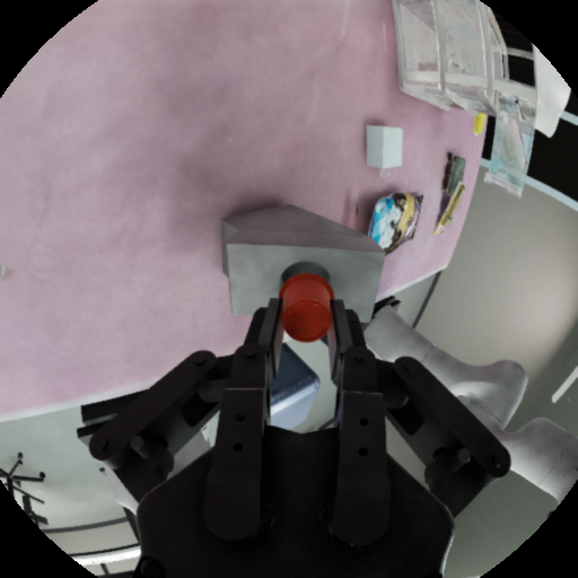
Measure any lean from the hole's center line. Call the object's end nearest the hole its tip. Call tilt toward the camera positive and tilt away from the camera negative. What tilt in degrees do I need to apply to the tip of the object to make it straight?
+10°

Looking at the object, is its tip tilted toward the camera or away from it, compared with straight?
away

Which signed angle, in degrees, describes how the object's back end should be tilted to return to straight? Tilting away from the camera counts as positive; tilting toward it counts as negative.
+10°
